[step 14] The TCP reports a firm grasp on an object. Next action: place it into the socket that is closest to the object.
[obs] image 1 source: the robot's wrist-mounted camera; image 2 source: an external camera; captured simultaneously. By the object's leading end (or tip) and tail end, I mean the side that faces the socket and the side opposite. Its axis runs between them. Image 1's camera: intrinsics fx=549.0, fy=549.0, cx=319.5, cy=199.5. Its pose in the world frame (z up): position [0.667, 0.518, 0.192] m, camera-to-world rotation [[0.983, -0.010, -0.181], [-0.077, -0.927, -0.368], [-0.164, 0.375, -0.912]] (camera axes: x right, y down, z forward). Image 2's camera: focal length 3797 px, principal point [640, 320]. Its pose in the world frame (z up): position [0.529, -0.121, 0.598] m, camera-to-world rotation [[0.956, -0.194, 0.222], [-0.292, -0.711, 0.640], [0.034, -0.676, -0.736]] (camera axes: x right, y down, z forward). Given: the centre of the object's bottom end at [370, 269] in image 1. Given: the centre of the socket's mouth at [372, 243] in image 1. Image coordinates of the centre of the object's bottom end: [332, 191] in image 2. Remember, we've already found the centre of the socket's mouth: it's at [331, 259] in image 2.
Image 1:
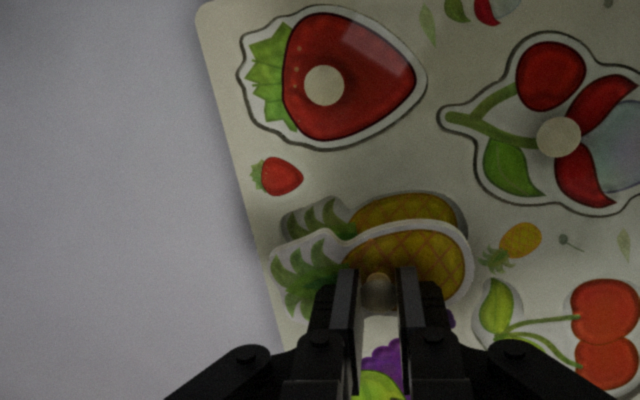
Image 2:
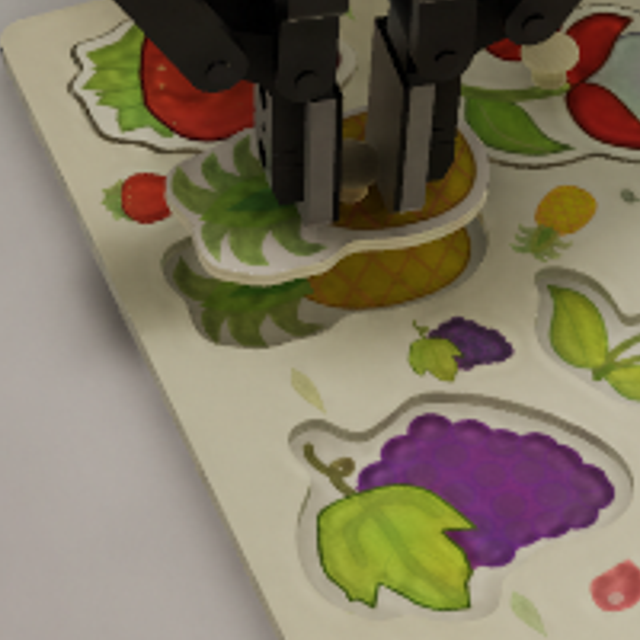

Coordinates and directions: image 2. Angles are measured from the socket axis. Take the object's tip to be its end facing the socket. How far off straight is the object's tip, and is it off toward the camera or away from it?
5°, away from the camera
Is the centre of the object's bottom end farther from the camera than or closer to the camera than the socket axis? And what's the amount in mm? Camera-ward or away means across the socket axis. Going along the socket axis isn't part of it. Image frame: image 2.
0.2 mm farther
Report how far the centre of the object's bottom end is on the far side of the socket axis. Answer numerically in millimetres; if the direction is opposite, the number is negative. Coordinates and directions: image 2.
+0.2
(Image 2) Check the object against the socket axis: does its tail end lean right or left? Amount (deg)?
5 deg right
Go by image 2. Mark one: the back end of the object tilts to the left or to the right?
right
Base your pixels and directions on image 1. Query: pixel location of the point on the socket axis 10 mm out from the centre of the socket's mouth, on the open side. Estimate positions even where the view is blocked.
[370, 255]
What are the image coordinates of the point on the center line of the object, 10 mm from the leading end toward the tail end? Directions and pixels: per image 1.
[370, 287]
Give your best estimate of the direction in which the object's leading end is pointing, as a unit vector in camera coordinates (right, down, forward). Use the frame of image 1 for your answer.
[0.09, -0.46, 0.88]
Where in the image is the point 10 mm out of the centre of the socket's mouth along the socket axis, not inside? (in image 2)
[329, 226]
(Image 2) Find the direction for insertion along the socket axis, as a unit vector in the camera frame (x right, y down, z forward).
[-0.03, 0.68, 0.74]
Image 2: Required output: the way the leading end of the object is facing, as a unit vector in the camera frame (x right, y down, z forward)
[-0.13, 0.62, 0.78]
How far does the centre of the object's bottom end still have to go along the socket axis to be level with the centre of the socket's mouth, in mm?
20.4 mm
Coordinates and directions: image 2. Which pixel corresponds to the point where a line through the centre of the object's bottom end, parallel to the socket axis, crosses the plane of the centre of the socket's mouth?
[335, 258]
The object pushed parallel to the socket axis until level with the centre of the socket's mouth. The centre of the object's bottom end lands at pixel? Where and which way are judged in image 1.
[375, 242]
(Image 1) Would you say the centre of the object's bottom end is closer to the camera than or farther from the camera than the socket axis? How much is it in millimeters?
0.2 mm closer
